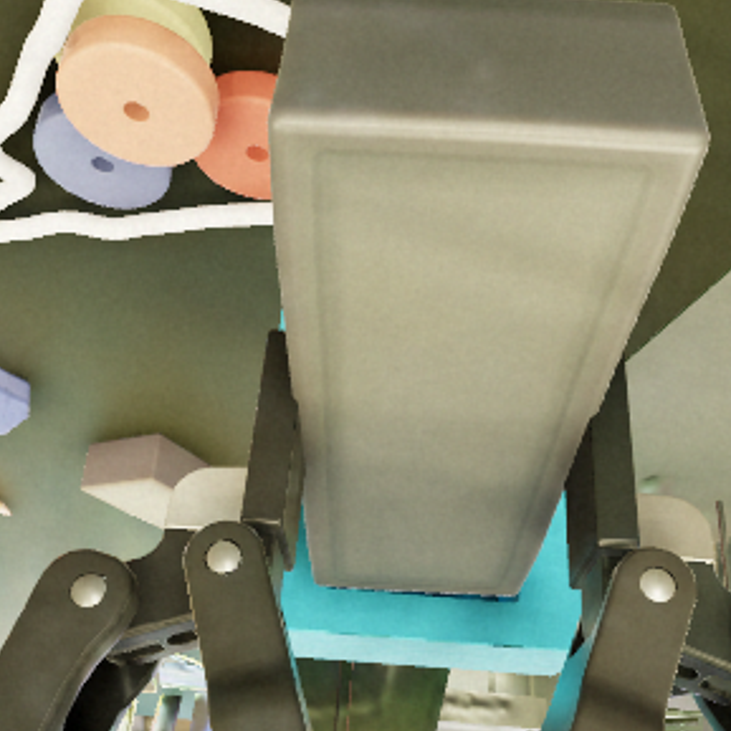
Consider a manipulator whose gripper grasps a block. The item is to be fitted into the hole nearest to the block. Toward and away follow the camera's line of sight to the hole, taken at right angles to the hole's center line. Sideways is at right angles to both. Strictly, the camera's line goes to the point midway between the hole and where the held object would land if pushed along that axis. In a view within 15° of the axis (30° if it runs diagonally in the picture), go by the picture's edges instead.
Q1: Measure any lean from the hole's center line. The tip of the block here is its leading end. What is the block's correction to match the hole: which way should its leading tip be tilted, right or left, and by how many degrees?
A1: Left, 8 degrees
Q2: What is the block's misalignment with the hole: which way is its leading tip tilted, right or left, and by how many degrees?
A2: Right, 8 degrees
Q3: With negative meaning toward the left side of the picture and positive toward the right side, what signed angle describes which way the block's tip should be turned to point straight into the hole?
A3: -8°
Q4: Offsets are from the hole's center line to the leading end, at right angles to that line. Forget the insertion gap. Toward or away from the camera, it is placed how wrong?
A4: Too much toward the camera
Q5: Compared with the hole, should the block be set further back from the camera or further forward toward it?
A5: Further back
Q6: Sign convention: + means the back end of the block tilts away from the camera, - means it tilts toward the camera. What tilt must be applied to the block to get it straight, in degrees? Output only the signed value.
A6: -8
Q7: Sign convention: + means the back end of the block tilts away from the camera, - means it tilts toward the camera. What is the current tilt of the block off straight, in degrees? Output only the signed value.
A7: +8
